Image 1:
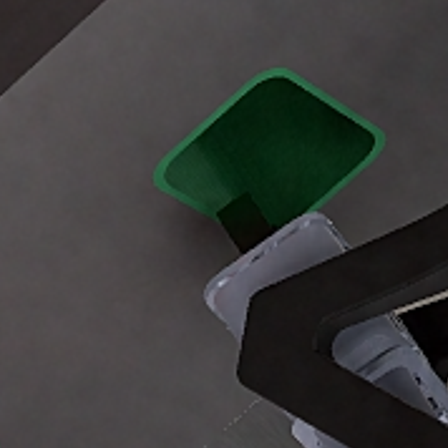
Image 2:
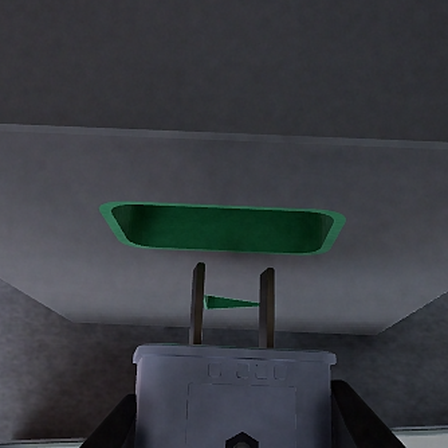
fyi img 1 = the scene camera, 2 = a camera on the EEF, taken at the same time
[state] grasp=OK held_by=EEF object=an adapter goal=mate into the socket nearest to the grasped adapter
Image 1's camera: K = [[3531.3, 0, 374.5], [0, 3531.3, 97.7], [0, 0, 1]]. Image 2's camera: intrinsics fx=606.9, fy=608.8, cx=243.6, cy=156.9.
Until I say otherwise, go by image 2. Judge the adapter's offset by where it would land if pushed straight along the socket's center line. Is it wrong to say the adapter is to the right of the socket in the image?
No

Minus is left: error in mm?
2 mm

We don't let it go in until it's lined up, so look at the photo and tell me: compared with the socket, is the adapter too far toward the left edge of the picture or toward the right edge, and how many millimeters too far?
Toward the right edge, 2 mm

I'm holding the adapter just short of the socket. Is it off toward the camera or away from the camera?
It's off away from the camera.

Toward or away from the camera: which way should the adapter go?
Toward the camera
